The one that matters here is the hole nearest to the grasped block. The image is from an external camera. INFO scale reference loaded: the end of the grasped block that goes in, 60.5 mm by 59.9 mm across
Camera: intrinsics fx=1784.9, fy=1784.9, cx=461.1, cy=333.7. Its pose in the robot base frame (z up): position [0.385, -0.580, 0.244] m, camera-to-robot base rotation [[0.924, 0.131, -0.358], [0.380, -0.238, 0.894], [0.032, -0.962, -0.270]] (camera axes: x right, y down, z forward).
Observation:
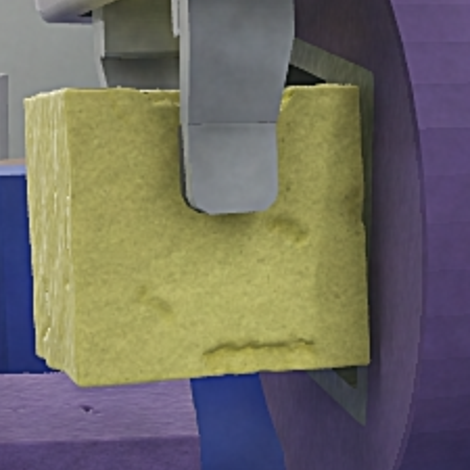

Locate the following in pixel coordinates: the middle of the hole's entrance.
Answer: [314, 217]
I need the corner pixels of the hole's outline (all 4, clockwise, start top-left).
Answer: [275, 56], [363, 97], [357, 393], [274, 316]
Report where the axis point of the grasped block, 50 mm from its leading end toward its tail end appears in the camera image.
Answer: [105, 231]
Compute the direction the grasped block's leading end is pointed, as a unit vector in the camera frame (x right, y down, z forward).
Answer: [0.93, -0.07, 0.36]
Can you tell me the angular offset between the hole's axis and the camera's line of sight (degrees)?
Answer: 73 degrees
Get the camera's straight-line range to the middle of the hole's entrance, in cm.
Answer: 41.9 cm
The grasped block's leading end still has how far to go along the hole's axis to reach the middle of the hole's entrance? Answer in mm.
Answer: 1.4 mm
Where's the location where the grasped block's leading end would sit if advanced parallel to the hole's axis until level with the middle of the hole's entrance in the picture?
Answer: [332, 220]
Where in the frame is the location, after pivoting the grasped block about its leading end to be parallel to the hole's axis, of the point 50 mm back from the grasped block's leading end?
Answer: [105, 231]
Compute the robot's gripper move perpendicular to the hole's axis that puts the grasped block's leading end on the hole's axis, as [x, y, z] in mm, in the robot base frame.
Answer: [-9.1, 9.3, -2.0]
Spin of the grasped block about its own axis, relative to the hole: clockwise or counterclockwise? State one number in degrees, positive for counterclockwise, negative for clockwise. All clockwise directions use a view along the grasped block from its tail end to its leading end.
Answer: +10
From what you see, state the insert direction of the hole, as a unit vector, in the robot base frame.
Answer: [0.71, 0.70, 0.00]
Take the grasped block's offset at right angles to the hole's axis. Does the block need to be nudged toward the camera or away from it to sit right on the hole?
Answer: Away from it
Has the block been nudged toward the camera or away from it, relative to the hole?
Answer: Toward it
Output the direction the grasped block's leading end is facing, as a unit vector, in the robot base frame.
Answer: [0.72, 0.70, 0.00]
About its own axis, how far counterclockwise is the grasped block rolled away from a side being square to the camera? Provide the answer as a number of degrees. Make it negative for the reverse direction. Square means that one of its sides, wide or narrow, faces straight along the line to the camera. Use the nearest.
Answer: -3
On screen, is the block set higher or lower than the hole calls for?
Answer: lower
